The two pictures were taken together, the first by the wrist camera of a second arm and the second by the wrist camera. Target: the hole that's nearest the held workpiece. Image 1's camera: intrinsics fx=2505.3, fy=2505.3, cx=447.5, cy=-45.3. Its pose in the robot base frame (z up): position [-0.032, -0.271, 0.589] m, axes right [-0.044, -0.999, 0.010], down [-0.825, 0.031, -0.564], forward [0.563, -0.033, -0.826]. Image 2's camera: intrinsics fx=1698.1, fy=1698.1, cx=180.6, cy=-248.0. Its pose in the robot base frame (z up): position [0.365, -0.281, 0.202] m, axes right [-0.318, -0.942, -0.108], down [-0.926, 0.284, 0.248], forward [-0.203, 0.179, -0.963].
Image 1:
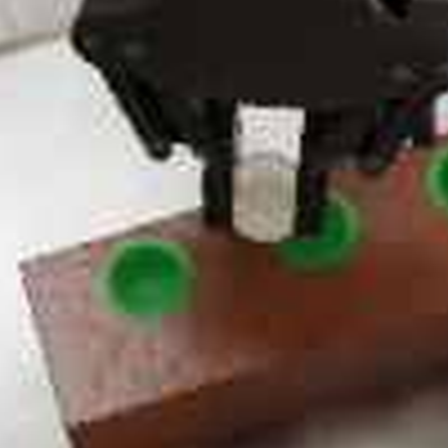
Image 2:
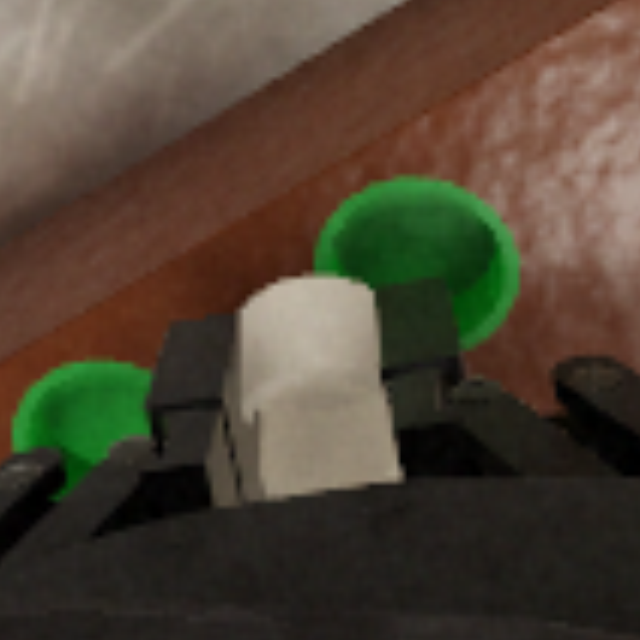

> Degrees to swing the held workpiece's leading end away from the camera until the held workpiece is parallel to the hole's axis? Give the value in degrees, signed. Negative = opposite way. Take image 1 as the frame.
-10
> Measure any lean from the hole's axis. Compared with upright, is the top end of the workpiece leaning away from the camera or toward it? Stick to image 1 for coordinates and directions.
toward
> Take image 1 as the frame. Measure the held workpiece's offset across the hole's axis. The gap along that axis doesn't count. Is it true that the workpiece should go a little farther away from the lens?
No
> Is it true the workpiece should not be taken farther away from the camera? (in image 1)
Yes
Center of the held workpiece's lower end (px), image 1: (266, 206)
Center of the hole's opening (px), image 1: (311, 227)
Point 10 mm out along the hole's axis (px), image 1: (310, 208)
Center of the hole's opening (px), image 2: (416, 270)
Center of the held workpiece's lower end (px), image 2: (316, 340)
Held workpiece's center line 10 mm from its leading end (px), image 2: (322, 410)
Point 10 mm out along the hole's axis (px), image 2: (418, 322)
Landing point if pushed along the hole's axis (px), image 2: (319, 286)
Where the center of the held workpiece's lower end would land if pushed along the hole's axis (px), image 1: (268, 226)
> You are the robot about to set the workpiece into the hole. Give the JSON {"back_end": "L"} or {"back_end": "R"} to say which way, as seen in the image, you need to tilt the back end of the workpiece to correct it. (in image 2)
{"back_end": "L"}
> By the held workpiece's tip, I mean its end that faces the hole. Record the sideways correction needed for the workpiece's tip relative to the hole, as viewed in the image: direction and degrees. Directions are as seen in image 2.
Right, 5°
